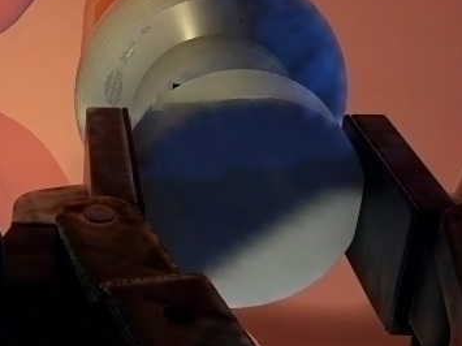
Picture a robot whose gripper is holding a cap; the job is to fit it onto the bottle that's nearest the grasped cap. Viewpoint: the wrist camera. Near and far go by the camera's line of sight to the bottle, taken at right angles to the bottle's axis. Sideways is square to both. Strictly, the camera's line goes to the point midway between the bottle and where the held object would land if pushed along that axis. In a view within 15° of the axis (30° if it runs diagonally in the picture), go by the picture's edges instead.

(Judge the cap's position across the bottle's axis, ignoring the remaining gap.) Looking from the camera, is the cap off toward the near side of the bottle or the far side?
Far side
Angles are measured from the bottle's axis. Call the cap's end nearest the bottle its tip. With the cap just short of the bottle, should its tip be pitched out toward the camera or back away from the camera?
Back away from the camera
